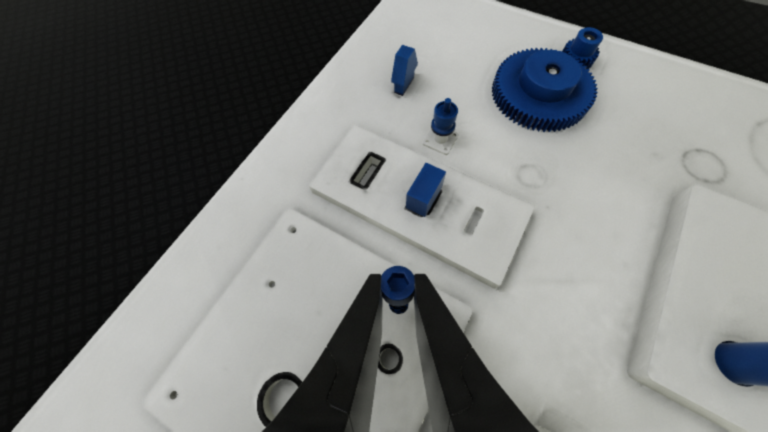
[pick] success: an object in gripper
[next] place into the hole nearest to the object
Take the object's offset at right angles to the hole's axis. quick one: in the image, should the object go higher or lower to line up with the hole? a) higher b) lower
b
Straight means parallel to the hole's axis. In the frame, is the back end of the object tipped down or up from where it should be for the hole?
up
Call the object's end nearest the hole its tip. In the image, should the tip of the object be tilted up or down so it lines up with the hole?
up
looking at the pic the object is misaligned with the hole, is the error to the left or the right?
to the right
